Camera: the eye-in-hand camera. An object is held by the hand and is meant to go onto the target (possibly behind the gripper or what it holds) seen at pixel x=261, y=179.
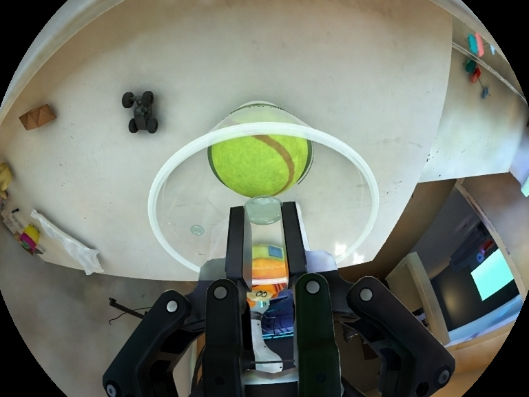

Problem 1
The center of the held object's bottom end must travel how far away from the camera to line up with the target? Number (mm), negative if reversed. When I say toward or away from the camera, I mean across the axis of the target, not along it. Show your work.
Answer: Leading end at [263, 205], target at [261, 179]
Gap along the axis ≈ 16.4 mm
Pushed straight on, it lands at [262, 185]
Its miss has a component of 5.3 px away from the camera
Scale that way ≈ 1.42 px/mm
Offset = 5.3 / 1.42 = 3.7 mm
Answer: -3.7
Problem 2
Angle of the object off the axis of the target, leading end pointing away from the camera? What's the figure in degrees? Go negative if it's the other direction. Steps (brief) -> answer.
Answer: If it were straight, the object would be seen about 45° from end-on
It's seen about 54° from end-on
Its tail end leans 54 - 45 = 9° away from the camera, so its leading end points towards the camera
Answer: -9
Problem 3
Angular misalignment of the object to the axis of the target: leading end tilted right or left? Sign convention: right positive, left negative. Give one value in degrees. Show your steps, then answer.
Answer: Leading end at [263, 205]
10 mm back along its center line: [264, 223]
If it were straight, that would be at [264, 221]
The difference has a component of 0.3 px left
At about 2.16 px/mm, that's 0.3 / 2.16 = 0.1 mm
Its tail end leans asin(0.1 / 10) = 1° that way, so its leading end points right
Answer: 1
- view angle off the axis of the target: 38°
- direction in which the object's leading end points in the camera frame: [-0.05, -0.78, 0.62]
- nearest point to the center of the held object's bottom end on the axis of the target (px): [263, 200]
